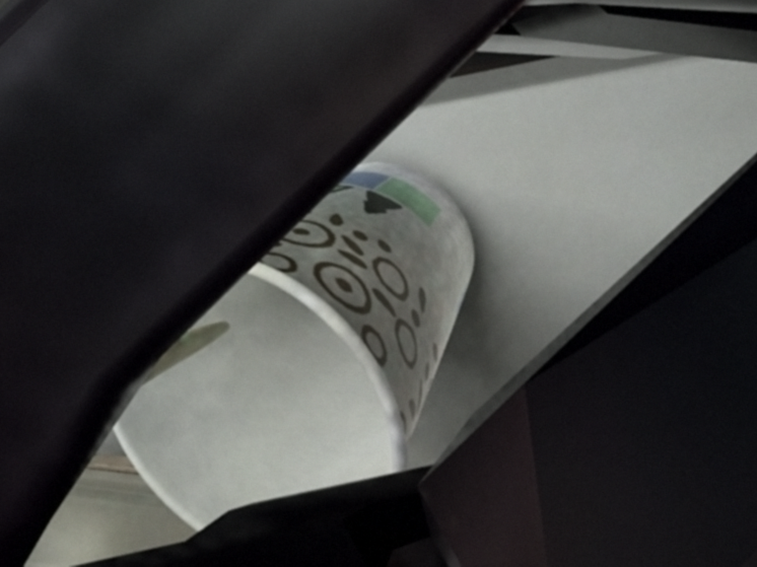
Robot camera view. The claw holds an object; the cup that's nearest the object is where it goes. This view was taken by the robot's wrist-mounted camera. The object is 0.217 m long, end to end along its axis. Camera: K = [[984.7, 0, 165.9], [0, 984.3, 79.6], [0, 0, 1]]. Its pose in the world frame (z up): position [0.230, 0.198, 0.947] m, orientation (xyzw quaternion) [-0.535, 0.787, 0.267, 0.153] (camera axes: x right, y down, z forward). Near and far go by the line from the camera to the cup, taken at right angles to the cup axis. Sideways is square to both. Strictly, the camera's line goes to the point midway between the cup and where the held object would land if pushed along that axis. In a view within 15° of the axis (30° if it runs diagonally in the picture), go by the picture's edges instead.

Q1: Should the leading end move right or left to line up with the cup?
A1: Right

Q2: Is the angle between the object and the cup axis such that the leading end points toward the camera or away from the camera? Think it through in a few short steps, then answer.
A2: Leading end at (224, 326)
50 mm back along its center line: (164, 370)
If it were straight, that would be at (108, 437)
The difference has a component of 70.9 px toward the camera
At about 3.47 px/mm, that's 70.9 / 3.47 = 20.4 mm
Its back end leans asin(20.4 / 50) = 24° that way, so its leading end points away from the camera
Final answer: Away

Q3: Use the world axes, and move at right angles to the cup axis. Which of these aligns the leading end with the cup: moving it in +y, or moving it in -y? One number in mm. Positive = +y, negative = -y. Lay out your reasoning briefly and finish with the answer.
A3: Move right ≈ 17.1 mm, along [-0.87, -0.49, 0.00]
Move away from the camera ≈ 22.3 mm, along [-0.49, 0.87, 0.00]
y: 17.1 × -0.49 + 22.3 × 0.87 = 11.0 mm
Final answer: 11.0

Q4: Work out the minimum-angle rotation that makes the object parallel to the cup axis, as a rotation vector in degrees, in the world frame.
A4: [-21, -13, 0]

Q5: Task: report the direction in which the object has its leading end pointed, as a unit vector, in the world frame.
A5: [-0.21, 0.35, -0.91]

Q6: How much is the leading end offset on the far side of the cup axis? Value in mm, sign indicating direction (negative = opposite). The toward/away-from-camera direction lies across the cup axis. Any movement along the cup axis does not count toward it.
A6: -22.3

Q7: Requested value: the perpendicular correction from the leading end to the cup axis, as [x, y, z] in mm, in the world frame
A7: [-25.8, 11.2, 0.0]

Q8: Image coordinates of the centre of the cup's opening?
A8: (236, 415)

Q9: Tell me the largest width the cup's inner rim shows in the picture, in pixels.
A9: 335

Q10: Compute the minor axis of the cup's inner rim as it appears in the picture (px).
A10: 235

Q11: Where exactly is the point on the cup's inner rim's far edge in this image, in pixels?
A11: (159, 491)

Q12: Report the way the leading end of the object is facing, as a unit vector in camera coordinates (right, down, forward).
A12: [0.30, 0.06, 0.95]

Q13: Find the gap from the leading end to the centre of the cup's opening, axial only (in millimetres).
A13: 4.5

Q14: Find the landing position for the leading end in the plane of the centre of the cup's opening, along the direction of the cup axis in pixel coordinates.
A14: (233, 317)

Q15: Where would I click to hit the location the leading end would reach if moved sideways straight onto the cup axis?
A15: (228, 424)
